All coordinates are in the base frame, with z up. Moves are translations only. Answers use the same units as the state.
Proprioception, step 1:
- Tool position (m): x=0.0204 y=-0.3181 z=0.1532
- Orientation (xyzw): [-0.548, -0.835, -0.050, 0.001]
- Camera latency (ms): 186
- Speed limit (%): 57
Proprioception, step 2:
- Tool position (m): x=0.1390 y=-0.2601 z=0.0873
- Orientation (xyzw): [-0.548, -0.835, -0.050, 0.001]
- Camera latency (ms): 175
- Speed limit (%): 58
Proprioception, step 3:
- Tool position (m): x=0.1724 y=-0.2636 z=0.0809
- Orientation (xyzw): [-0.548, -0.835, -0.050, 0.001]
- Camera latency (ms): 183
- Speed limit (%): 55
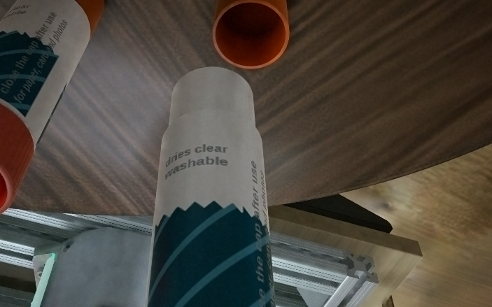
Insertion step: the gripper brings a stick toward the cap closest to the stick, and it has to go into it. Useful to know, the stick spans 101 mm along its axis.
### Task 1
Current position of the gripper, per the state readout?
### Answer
x=0.1724 y=-0.2636 z=0.0809

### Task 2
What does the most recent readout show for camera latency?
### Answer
183 ms

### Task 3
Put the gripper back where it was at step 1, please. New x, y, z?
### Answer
x=0.0204 y=-0.3181 z=0.1532

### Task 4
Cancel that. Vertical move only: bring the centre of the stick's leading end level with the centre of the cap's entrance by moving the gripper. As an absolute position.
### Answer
x=0.1724 y=-0.2636 z=0.0453
